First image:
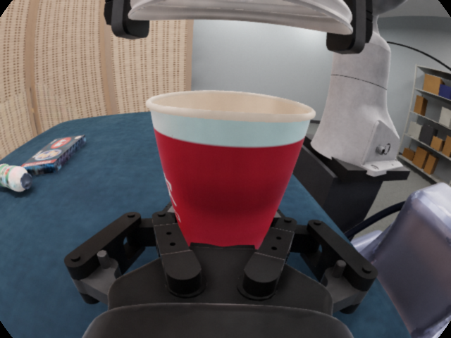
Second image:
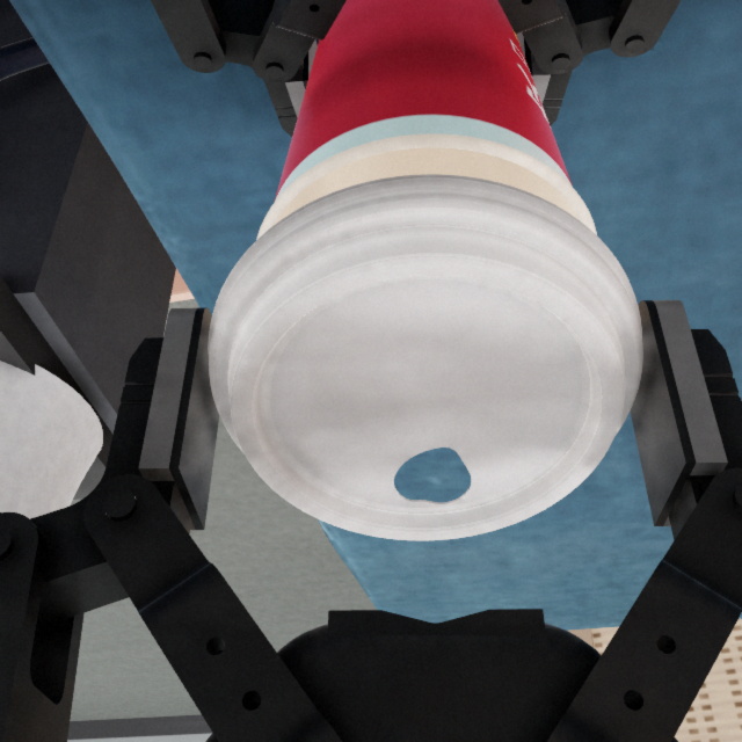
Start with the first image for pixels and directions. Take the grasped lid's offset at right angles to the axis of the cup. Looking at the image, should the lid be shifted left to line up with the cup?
Yes

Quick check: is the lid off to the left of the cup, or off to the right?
It's off to the right.

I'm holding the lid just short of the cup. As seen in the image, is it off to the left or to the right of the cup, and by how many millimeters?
To the right, 2.1 mm

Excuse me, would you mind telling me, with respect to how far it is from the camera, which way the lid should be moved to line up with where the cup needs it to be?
Farther from the camera

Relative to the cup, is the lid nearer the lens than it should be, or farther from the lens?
Nearer

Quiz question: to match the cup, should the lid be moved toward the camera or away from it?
Away from it

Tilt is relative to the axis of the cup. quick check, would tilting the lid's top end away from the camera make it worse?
no

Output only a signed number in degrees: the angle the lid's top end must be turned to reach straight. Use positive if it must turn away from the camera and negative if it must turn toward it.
13.4
